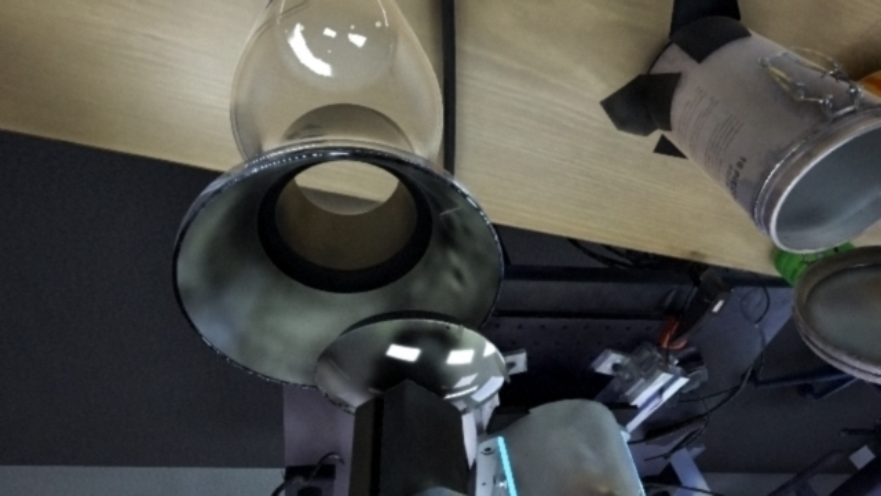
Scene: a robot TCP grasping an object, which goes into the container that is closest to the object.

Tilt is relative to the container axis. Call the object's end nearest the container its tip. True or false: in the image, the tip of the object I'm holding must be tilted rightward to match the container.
False
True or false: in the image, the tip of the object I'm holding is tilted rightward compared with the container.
True
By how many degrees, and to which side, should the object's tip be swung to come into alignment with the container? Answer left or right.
7 degrees, left
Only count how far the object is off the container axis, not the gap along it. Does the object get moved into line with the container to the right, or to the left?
left
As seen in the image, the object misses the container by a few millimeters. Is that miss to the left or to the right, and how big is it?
To the right, 15.8 mm
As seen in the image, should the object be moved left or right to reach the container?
Left
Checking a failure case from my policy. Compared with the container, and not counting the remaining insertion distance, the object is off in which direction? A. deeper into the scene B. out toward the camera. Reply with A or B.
A
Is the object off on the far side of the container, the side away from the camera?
Yes
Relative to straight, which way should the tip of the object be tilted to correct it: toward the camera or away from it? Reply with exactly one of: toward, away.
away
